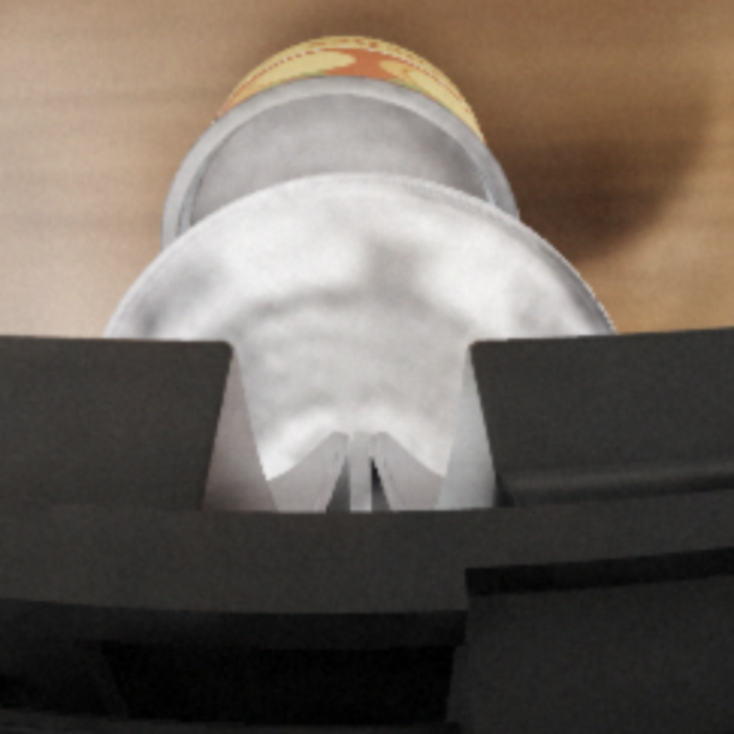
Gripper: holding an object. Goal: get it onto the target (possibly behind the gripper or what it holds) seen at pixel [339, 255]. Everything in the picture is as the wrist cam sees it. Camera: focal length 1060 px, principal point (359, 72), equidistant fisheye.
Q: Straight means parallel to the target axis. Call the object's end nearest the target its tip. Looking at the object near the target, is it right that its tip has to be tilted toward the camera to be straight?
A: Yes
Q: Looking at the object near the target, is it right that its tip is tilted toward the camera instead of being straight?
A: No
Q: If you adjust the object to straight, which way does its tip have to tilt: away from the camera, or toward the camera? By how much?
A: Toward the camera, 14 degrees
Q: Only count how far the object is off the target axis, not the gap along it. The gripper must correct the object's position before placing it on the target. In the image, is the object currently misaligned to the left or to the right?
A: To the right
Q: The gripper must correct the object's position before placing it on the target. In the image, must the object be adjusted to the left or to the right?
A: To the left
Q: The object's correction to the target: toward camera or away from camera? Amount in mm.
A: Toward camera, 28.1 mm.
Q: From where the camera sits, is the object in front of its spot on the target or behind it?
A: behind
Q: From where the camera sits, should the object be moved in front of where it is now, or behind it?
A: in front
